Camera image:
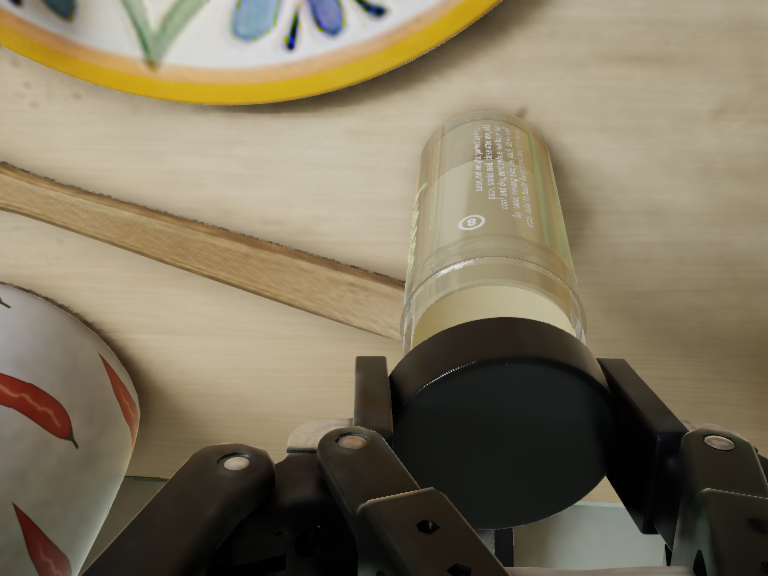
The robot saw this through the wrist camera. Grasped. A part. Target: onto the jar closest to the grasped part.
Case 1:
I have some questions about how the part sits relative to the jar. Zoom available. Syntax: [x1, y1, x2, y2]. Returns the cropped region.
[300, 110, 670, 480]
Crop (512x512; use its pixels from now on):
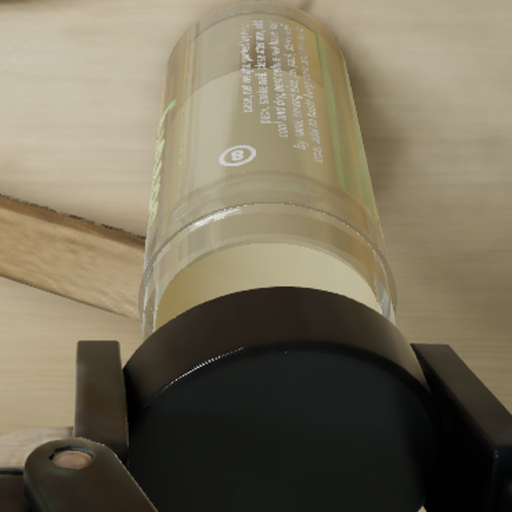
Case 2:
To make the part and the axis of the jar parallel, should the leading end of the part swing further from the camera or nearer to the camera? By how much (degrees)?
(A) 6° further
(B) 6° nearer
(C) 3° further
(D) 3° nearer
D
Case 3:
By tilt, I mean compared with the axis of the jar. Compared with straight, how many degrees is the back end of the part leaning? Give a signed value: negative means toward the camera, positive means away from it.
-3°
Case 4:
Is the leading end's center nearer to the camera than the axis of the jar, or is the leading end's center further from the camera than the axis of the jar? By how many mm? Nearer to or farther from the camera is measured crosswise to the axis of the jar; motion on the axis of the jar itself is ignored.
3.8 mm nearer
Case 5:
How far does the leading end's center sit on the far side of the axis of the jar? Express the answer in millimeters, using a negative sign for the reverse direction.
-3.8
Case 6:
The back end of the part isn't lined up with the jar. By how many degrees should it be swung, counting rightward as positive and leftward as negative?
-8°
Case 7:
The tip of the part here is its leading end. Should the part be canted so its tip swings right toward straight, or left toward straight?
Right
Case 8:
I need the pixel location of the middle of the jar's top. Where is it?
x=266, y=335
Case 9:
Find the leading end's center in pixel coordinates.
x=264, y=413
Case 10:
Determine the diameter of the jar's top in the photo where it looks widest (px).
254
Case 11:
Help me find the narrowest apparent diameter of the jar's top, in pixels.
189
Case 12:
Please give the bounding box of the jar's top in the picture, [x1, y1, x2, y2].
[142, 232, 396, 423]
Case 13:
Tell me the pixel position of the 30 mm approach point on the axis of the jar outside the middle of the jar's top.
x=272, y=461
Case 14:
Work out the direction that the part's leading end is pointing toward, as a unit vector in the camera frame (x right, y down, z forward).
[-0.05, -0.54, 0.84]
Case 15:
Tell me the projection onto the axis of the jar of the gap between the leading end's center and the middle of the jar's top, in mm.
23.3
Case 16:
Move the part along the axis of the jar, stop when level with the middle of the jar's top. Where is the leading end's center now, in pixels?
x=260, y=319
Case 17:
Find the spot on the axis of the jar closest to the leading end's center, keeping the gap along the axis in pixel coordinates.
x=271, y=430
